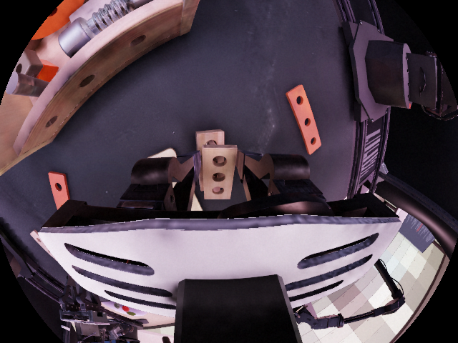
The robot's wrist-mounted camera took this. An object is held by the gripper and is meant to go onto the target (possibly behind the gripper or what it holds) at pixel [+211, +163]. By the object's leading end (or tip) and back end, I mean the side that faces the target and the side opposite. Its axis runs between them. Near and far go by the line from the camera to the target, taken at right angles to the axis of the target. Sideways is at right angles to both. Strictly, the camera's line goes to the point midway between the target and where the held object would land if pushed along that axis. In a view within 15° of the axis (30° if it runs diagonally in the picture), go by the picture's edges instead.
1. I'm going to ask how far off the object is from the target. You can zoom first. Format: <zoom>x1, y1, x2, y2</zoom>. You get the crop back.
<zoom>160, 110, 280, 230</zoom>
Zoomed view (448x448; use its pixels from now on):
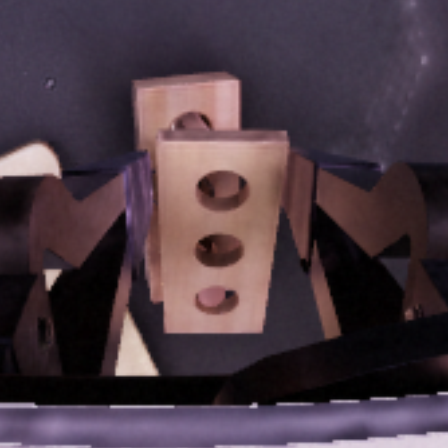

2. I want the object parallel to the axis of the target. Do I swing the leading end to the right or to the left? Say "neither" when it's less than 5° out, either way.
left

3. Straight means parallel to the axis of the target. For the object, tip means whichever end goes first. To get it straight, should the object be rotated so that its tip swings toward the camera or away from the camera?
Away from the camera

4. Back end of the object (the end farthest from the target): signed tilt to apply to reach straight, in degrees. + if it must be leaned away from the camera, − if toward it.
-11°

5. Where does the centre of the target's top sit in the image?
[193, 197]

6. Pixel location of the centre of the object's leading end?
[216, 238]

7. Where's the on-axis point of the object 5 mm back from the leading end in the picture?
[217, 252]

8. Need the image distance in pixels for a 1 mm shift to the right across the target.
3.4

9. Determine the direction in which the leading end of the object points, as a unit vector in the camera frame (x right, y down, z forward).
[-0.08, -0.70, 0.71]

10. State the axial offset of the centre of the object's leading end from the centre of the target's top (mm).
26.5 mm

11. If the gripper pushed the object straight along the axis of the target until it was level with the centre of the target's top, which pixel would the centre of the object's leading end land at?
[193, 199]

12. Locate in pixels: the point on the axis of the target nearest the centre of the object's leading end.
[216, 237]
